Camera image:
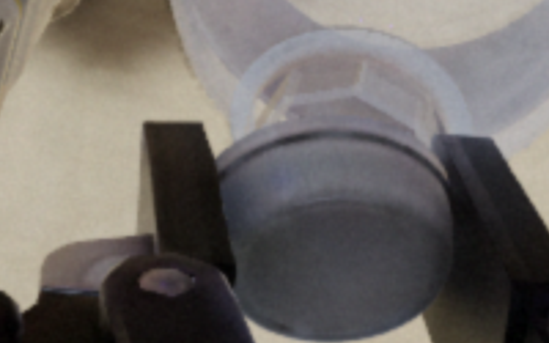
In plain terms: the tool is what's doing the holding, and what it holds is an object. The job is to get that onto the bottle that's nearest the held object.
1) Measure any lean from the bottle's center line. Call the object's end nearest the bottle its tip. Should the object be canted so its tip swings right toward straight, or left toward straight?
Right

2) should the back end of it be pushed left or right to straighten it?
left

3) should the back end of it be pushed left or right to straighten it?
left

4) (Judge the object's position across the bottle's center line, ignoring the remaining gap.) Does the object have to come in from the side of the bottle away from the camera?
No

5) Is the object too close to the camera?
Yes.

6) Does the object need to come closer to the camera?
No.

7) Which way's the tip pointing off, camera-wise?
Toward the camera.

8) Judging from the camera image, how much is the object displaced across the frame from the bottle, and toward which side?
1.5 mm toward the left

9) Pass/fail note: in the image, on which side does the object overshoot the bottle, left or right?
Left
